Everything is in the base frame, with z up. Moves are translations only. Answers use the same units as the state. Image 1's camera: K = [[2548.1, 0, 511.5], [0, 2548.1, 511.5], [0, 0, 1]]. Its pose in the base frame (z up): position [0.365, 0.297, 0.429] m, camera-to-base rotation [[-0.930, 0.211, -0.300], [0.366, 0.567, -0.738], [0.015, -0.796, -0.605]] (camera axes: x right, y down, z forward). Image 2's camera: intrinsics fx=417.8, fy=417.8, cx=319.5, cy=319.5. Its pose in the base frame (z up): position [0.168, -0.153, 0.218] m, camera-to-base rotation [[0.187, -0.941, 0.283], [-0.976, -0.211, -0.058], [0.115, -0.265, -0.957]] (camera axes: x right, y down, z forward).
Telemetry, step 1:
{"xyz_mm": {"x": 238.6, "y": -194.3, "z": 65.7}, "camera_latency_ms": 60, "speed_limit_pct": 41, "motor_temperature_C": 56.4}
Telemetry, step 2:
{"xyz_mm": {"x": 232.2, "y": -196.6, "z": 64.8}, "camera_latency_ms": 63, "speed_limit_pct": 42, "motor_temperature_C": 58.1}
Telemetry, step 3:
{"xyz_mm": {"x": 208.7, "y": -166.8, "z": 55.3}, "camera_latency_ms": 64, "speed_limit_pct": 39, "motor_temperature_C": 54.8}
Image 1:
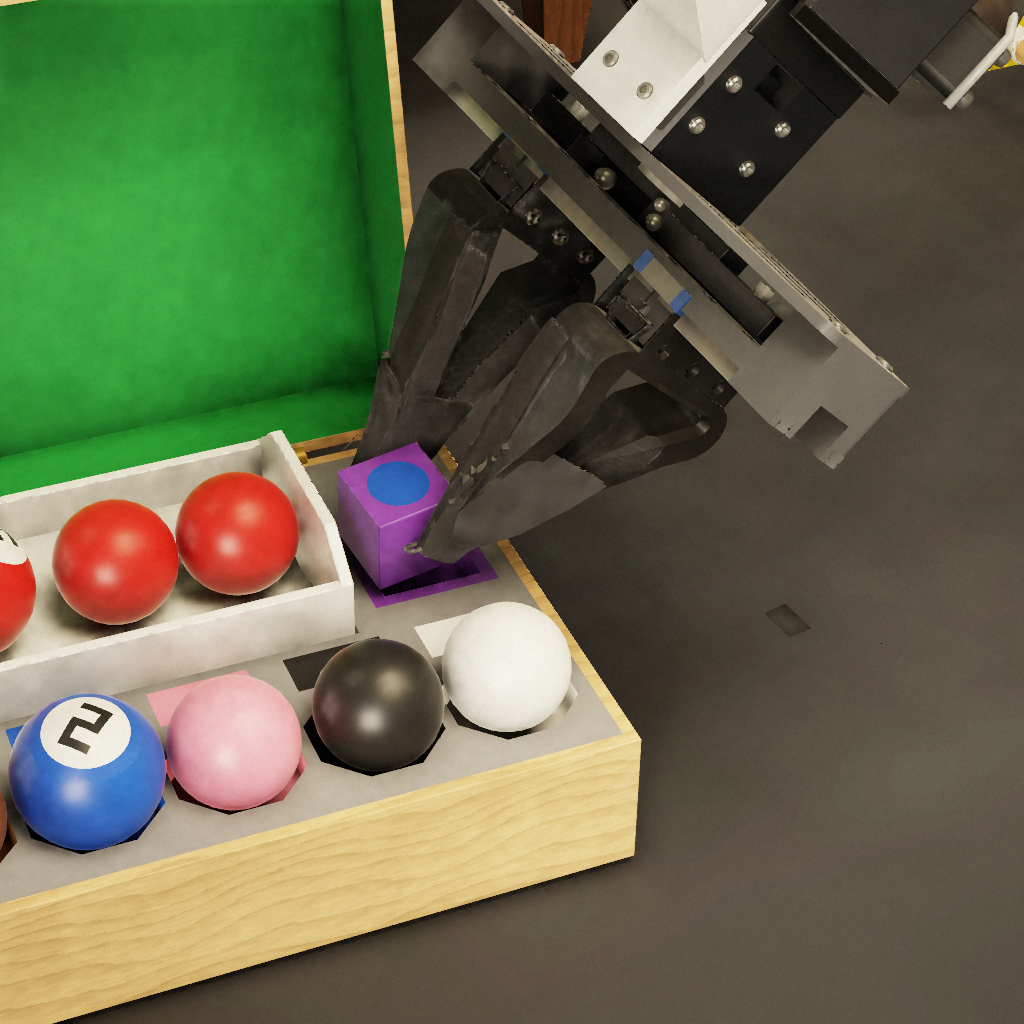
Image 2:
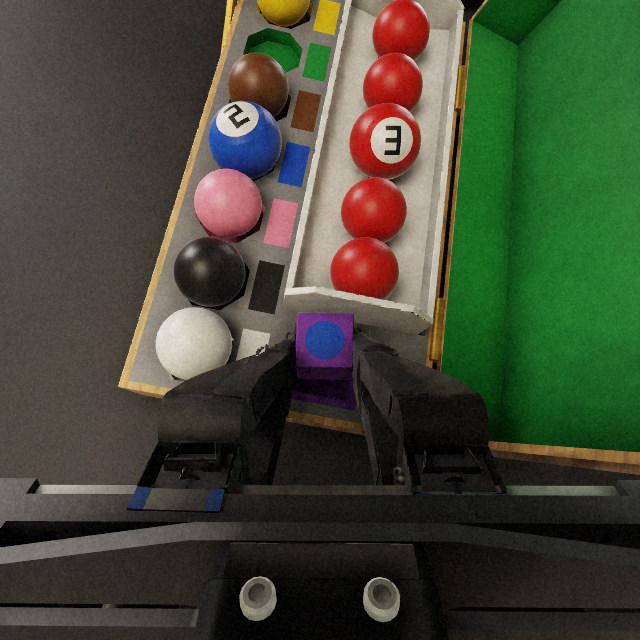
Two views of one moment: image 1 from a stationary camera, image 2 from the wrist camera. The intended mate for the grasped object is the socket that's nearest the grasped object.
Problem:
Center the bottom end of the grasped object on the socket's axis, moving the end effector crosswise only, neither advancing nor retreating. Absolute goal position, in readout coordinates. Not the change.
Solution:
{"x": 203.9, "y": -168.0, "z": 55.3}
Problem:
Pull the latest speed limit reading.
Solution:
39%
